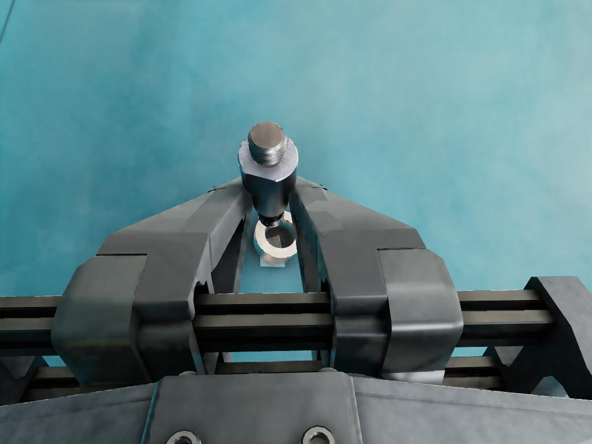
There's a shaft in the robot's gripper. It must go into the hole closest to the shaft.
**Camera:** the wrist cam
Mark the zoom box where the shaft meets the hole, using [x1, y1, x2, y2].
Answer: [220, 160, 340, 280]
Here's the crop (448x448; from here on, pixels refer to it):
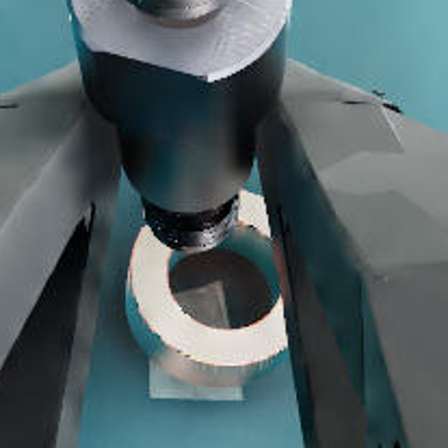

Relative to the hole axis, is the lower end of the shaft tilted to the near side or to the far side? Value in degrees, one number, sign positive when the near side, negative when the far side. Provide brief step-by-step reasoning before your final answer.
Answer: Lower end at (192, 213)
30 mm back along its center line: (186, 108)
If it were straight, that would be at (221, 98)
The difference has a component of 18.1 px to the near side
At about 8.41 px/mm, that's 18.1 / 8.41 = 2.2 mm
Its top leans asin(2.2 / 30) = 4° that way, so its lower end points to the far side
Answer: -4

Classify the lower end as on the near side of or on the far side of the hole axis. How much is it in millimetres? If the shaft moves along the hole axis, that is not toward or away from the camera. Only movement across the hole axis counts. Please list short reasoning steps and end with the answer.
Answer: Lower end at (192, 213), hole at (225, 273)
Gap along the axis ≈ 11.1 mm
Pushed straight in, it lands at (183, 247)
Its miss has a component of 12.9 px to the far side
Scale that way ≈ 7.06 px/mm
Offset = 12.9 / 7.06 = 1.8 mm
Answer: 1.8 mm to the far side

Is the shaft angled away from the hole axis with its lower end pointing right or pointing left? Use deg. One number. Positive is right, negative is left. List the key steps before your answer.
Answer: Lower end at (192, 213)
30 mm back along its center line: (186, 108)
If it were straight, that would be at (221, 98)
The difference has a component of 30.8 px left
At about 9.6 px/mm, that's 30.8 / 9.6 = 3.2 mm
Its top leans asin(3.2 / 30) = 6° that way, so its lower end points right
Answer: 6
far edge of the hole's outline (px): (240, 222)
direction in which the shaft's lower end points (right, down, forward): [-0.04, 0.35, 0.93]
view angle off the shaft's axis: 22°
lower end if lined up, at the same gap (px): (237, 241)
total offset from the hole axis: 6.5 mm
